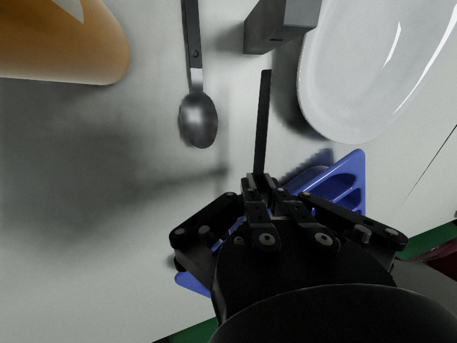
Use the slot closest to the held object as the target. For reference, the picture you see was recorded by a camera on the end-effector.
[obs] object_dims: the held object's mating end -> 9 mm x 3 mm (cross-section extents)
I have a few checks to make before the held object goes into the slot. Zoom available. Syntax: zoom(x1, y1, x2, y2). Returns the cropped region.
zoom(230, 30, 330, 130)
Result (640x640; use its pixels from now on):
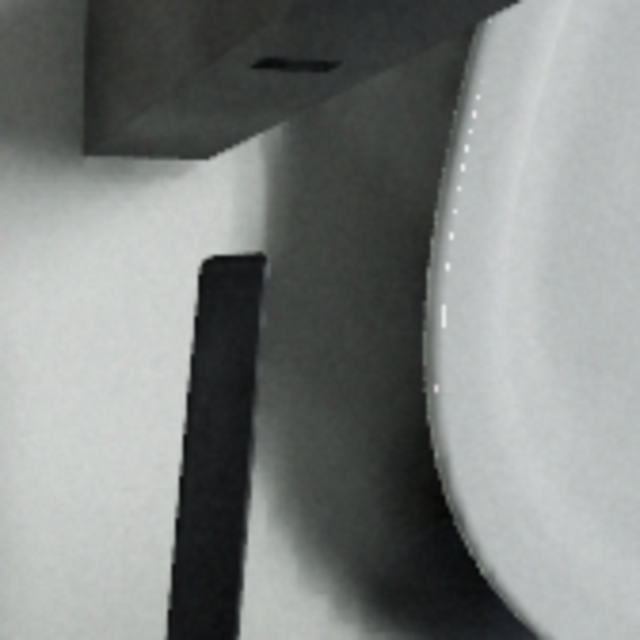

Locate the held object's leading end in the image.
(235, 254)

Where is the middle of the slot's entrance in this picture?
(295, 65)

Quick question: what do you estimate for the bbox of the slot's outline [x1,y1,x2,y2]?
[246, 57, 345, 72]

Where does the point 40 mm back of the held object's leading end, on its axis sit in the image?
(206, 587)

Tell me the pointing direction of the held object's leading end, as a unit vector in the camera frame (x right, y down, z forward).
[0.00, -0.91, -0.41]

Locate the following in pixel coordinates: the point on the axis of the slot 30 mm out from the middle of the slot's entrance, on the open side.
(264, 358)

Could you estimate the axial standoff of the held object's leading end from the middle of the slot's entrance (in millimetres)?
18.5 mm

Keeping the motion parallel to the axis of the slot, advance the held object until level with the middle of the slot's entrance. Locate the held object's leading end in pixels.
(252, 64)

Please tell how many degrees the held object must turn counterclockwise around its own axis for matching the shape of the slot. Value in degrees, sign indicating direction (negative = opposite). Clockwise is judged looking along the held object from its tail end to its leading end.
-30

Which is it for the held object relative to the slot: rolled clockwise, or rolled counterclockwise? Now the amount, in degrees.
counterclockwise, 30 degrees

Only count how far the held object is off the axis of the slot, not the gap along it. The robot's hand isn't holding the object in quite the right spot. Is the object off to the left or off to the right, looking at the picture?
It's off to the left.

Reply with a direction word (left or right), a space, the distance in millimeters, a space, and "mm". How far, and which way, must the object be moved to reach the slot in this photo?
right 4.9 mm

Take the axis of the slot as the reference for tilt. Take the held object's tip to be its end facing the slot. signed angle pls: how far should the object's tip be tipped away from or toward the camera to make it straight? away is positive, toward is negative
-4°

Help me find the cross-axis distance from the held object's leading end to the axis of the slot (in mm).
5.2 mm
